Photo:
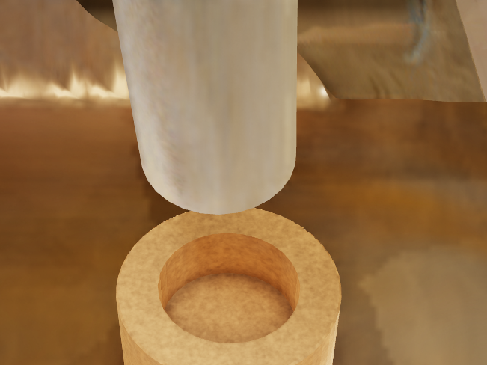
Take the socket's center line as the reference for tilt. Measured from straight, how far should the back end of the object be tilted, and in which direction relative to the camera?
6°, away from the camera

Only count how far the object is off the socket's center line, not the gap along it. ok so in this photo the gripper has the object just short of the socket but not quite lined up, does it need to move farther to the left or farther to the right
farther to the right

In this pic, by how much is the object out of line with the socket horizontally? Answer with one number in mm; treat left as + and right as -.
+3.0 mm

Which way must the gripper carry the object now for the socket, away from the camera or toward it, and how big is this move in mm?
Toward the camera, 3.8 mm.

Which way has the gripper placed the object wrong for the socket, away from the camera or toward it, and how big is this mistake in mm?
Away from the camera, 3.8 mm.

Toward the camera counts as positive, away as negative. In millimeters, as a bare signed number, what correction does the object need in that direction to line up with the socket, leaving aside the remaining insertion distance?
3.8
